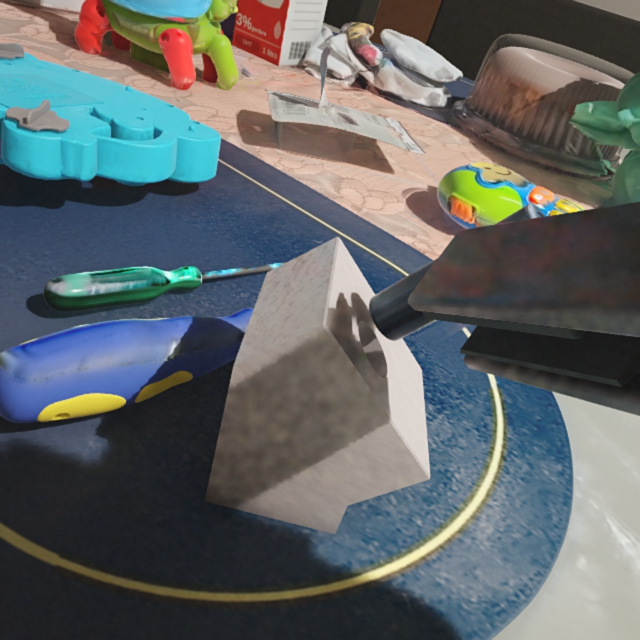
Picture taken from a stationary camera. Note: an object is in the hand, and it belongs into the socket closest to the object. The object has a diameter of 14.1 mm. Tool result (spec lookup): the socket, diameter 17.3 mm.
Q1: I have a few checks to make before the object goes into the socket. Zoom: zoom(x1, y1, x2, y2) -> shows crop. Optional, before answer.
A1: zoom(280, 240, 450, 410)
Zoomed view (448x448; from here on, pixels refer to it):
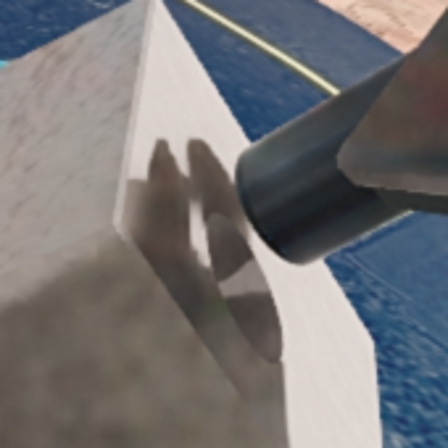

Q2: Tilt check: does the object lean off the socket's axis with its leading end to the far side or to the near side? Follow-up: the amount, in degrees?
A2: Far side, 14°

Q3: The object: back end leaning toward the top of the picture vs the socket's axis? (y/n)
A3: Yes
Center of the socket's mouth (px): (245, 287)
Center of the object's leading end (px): (274, 208)
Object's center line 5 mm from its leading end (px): (311, 187)
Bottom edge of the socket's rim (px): (278, 362)
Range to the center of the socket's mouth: 16.6 cm
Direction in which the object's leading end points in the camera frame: [-0.71, 0.43, 0.56]
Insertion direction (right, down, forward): [-0.85, 0.39, 0.35]
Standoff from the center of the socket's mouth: 6.4 mm
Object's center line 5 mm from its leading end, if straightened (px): (316, 189)
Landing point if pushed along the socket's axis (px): (220, 231)
